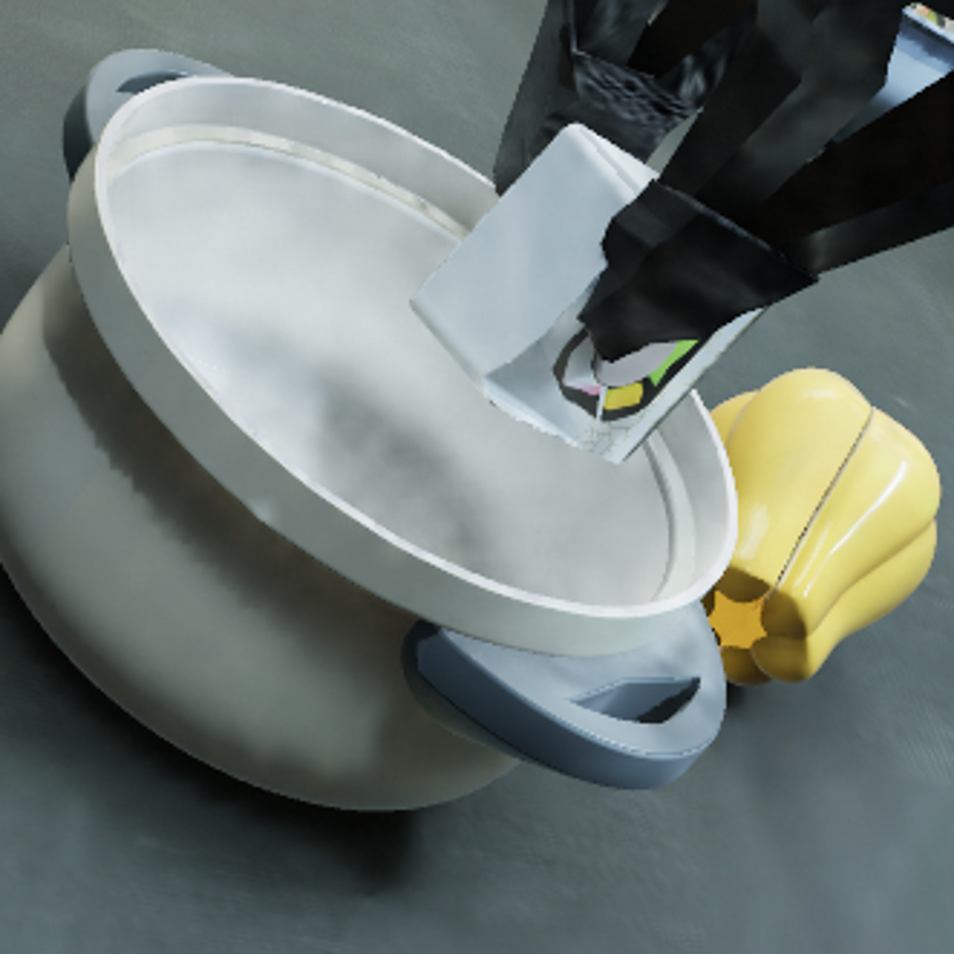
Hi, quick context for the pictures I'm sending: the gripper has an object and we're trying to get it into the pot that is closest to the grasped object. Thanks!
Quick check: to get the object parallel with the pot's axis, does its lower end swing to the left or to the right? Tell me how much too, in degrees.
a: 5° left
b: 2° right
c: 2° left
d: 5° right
d

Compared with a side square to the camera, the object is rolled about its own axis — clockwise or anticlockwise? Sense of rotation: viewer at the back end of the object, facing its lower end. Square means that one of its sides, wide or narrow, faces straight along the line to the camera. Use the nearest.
Clockwise

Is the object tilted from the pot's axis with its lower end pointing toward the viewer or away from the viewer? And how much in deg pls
Toward, 15°

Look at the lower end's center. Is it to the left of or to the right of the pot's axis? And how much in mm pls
Right, 15.6 mm

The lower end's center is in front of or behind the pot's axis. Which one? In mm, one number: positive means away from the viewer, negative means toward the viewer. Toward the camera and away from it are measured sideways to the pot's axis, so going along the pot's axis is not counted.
-14.2

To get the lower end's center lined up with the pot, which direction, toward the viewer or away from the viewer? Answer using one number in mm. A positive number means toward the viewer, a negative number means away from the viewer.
-14.2

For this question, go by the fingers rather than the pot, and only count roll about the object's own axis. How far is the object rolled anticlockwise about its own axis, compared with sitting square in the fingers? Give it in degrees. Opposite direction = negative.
12

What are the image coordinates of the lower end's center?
[514, 388]

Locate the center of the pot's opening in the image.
[429, 329]

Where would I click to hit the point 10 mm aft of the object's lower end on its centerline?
[559, 339]

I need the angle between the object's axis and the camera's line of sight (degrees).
77°

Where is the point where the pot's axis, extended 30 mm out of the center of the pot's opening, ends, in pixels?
[536, 188]

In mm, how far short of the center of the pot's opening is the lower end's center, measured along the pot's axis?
8.3 mm

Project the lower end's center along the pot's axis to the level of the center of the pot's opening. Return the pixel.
[484, 426]

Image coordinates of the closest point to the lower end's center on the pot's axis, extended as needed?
[458, 291]

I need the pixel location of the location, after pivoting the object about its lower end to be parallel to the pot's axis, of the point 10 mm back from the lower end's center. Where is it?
[551, 340]
